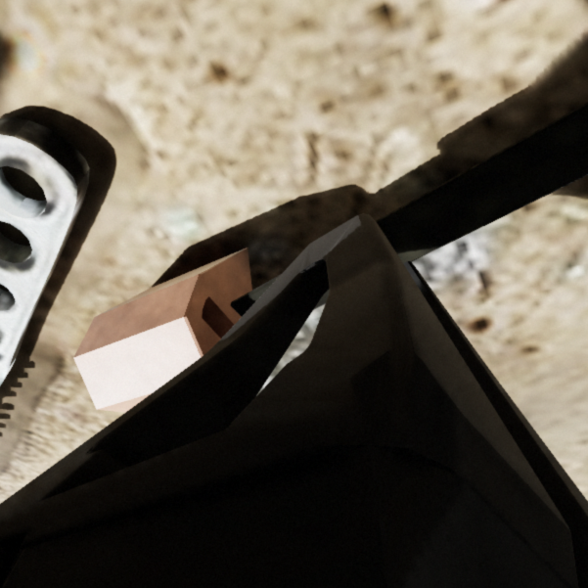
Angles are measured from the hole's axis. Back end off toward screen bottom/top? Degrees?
Toward screen top, 6.9°
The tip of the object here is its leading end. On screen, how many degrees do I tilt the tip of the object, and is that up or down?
6.9°, up
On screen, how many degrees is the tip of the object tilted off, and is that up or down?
6.9°, down
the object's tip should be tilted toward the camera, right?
yes
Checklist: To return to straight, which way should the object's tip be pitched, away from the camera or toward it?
The tip should be pitched 6.9° toward the camera.
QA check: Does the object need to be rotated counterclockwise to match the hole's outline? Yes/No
Yes
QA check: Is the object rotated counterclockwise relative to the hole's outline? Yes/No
No
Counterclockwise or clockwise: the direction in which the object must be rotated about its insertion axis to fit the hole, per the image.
counterclockwise
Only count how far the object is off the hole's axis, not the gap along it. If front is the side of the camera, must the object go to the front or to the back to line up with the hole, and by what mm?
To the front, 2.0 mm.
